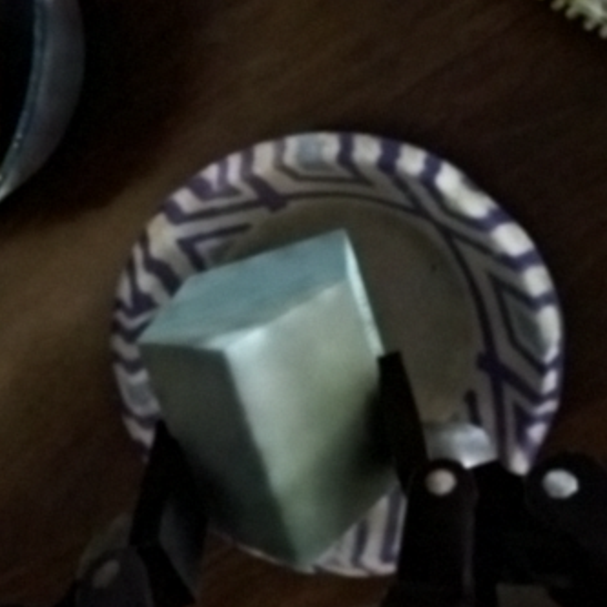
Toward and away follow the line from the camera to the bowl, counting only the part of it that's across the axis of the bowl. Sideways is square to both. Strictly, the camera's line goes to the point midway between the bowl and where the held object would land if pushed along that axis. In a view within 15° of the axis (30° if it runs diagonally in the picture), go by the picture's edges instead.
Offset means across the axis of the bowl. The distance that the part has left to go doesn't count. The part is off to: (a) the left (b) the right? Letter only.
a

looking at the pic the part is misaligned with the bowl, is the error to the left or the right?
to the left

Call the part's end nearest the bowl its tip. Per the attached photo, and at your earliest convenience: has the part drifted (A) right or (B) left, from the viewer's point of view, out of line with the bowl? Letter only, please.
B

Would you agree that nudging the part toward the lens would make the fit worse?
Yes

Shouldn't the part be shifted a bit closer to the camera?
No

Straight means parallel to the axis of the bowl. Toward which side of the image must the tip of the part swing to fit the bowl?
Right
